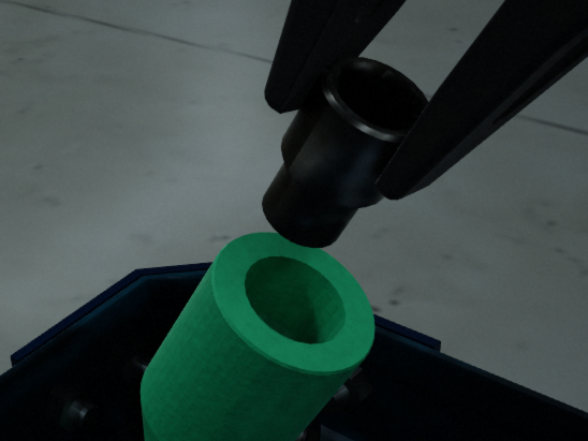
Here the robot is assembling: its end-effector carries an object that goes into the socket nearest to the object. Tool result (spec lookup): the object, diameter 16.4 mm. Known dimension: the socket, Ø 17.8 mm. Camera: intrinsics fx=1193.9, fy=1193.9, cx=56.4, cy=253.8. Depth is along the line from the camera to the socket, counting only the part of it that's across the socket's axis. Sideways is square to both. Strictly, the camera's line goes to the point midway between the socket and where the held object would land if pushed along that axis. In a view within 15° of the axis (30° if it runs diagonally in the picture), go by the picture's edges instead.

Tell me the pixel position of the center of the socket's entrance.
(295, 298)
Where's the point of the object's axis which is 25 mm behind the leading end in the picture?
(379, 95)
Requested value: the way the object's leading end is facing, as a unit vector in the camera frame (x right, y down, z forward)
[-0.28, 0.63, 0.72]
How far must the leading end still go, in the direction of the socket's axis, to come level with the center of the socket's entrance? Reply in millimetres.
20 mm
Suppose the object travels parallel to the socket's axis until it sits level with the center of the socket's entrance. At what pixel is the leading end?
(245, 297)
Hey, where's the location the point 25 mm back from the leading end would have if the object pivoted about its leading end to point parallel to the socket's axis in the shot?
(382, 96)
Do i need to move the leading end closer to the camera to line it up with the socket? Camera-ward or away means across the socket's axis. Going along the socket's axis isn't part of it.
No
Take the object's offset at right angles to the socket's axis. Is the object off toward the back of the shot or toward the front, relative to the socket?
Toward the front
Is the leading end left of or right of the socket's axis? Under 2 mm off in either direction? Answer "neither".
Left
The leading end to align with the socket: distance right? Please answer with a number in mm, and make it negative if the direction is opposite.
7
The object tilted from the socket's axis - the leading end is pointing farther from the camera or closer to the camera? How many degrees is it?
Farther, 0.6°
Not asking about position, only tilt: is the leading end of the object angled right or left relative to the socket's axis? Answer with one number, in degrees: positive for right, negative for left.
0.8
